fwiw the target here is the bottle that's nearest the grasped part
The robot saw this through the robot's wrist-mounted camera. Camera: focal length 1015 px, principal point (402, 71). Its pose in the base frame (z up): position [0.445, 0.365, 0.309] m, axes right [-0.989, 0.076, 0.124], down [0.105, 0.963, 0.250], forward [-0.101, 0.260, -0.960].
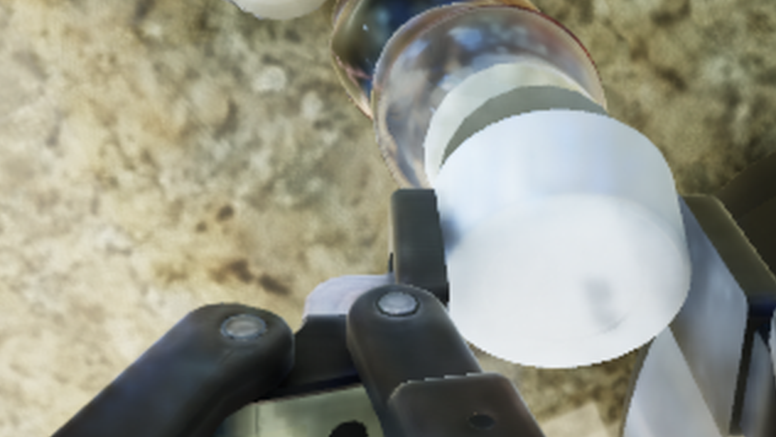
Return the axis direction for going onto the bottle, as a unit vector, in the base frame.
[0.00, 0.00, -1.00]

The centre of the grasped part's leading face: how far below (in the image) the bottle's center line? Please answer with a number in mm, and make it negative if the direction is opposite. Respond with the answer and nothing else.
0.5

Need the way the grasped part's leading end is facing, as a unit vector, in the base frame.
[-0.17, -0.34, -0.93]

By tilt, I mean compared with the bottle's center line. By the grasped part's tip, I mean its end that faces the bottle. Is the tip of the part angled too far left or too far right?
Too far right

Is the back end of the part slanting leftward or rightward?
It slants leftward.

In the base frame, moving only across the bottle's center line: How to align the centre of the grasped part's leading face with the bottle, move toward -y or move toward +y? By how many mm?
-y, 0.5 mm

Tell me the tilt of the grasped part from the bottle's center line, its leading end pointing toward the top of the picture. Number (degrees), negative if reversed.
20

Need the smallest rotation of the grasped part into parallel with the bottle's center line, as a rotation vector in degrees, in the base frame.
[20, -10, 0]
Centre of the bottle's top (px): (534, 179)
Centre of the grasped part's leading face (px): (551, 204)
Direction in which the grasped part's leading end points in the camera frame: [0.02, -0.57, 0.82]
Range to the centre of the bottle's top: 18.5 cm
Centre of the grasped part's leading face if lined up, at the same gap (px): (550, 202)
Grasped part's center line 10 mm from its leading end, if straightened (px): (568, 228)
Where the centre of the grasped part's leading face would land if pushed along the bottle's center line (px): (535, 182)
